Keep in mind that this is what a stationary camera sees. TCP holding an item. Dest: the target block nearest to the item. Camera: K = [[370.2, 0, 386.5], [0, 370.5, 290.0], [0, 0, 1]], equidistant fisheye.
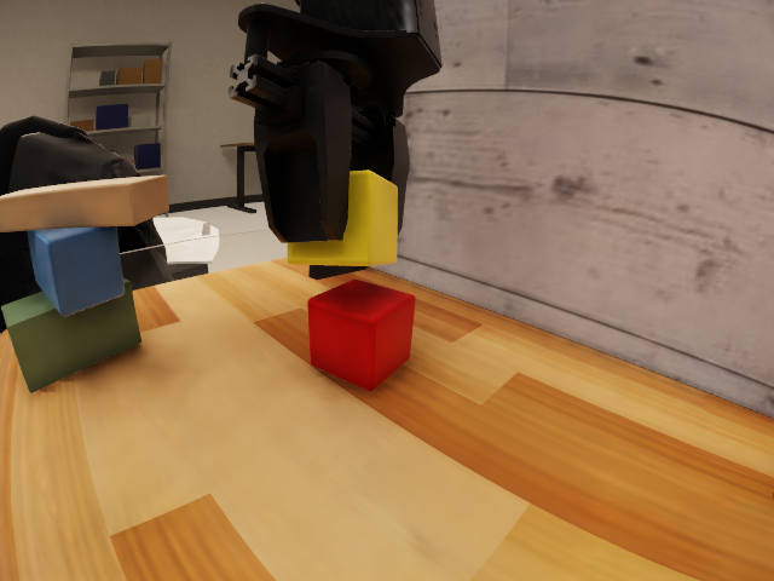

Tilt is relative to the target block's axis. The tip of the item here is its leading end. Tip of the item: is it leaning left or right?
Right.
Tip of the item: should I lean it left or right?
Left.
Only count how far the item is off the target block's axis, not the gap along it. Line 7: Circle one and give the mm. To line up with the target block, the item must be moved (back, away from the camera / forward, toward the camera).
Back, away from the camera, 2.0 mm
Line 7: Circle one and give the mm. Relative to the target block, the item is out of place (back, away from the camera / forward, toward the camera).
Forward, toward the camera, 2.0 mm
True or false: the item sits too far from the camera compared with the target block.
False
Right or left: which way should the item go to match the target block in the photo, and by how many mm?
Right, 6.9 mm
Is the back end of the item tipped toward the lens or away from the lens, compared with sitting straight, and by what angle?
Away from the lens, 15°
